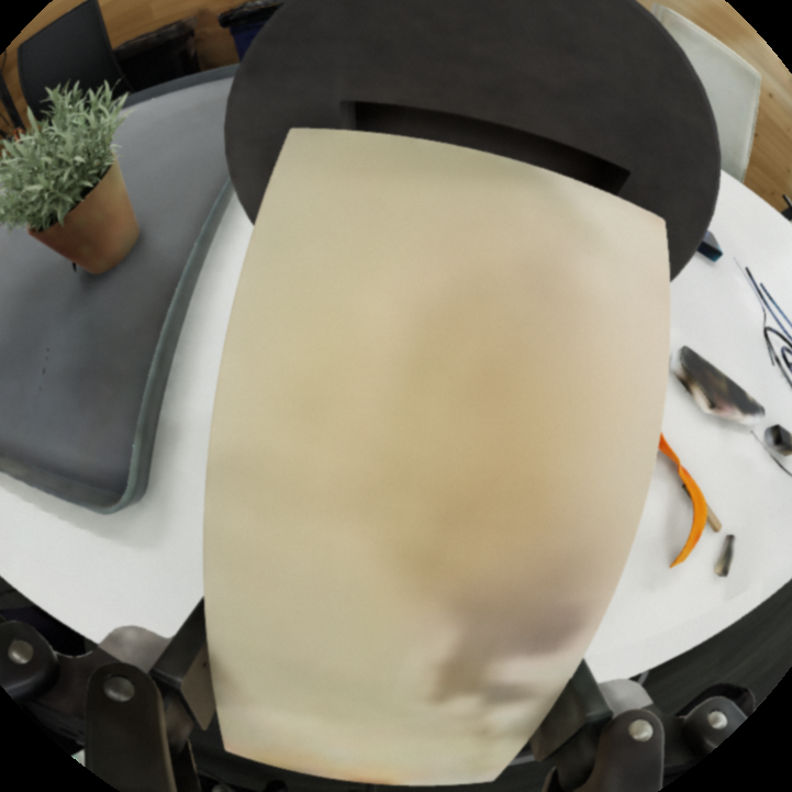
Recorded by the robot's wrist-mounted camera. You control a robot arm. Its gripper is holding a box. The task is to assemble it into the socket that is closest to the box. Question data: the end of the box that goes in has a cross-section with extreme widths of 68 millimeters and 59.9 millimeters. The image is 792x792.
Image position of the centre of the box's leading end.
[463, 229]

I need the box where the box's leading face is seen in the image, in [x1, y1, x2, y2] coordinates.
[289, 125, 666, 293]

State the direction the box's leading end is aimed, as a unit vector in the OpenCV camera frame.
[0.18, -0.98, 0.04]

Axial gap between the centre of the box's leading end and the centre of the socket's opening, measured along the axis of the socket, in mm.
13.7 mm

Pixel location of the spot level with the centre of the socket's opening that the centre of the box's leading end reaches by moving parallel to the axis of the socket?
[466, 195]

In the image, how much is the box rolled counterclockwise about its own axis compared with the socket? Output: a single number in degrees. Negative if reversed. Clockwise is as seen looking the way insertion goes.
-1

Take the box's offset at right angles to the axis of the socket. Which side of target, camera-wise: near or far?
Near.

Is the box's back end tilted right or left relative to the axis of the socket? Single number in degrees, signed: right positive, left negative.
-1

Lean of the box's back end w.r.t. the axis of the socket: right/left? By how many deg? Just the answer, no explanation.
Left, 1°

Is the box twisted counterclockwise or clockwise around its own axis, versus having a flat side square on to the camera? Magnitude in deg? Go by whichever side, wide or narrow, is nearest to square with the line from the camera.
Clockwise, 8°

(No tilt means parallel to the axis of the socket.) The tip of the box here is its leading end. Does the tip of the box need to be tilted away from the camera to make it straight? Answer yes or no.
yes

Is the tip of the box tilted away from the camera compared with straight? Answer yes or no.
no
